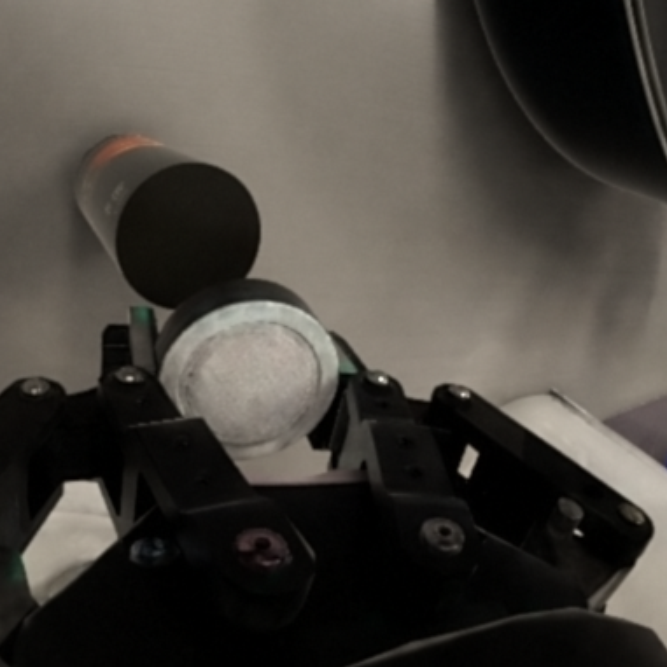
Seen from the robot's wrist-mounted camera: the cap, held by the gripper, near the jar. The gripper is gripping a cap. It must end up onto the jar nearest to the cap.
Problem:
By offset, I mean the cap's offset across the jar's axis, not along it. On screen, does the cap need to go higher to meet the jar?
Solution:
Yes
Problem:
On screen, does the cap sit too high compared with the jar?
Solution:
No
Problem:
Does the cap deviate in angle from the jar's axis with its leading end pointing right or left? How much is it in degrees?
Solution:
9 degrees right
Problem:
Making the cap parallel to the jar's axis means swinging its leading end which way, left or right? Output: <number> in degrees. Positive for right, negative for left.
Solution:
-9
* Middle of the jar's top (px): (190, 238)
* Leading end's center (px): (239, 358)
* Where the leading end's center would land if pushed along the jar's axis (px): (201, 313)
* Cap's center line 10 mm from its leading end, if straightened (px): (255, 378)
